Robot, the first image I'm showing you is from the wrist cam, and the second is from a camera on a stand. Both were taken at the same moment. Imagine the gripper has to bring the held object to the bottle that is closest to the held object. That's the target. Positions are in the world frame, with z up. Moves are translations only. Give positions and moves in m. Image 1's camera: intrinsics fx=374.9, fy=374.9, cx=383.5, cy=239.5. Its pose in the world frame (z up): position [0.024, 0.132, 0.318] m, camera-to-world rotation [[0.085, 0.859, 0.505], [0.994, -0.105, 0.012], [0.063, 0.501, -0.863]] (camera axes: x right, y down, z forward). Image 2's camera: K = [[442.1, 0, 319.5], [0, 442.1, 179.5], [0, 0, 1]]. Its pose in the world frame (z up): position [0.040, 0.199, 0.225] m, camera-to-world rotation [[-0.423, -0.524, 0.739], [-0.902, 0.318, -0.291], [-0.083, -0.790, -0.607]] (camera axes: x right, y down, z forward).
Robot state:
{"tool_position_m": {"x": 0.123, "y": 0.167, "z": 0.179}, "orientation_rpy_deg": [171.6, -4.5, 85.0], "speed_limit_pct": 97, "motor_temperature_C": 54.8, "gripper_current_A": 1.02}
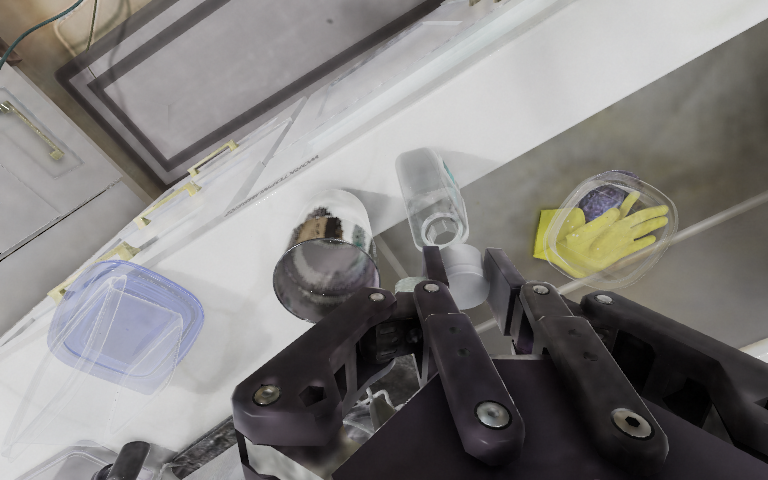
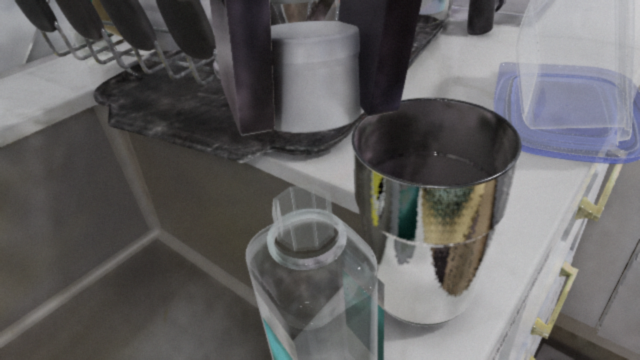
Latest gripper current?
1.02 A
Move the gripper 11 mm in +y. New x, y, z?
{"x": 0.123, "y": 0.178, "z": 0.179}
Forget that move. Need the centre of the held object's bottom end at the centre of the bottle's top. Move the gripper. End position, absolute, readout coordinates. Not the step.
{"x": 0.132, "y": 0.169, "z": 0.146}
